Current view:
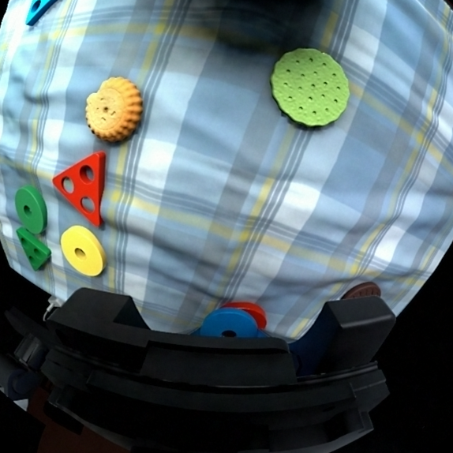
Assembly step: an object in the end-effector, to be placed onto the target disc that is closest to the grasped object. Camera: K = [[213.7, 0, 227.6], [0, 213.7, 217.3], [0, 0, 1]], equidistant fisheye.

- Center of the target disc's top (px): (240, 324)
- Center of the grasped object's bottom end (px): (229, 331)
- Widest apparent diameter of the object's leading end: 57 px
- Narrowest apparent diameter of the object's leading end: 45 px
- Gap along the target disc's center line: 12 mm
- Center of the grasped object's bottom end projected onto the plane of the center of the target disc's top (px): (229, 319)
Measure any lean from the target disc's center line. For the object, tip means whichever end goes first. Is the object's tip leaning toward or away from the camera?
It's leaning away from the camera.
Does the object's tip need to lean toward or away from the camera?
It needs to lean toward the camera.
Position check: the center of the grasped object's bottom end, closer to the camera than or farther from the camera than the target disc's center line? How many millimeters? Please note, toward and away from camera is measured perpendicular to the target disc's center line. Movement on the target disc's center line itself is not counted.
Closer, 8 mm
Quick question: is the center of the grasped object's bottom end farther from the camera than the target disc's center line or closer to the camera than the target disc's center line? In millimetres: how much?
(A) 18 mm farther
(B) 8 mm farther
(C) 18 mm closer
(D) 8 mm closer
D
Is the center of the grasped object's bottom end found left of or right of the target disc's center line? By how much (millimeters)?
Left, 9 mm
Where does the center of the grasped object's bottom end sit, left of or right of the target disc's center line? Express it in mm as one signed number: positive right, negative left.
-9
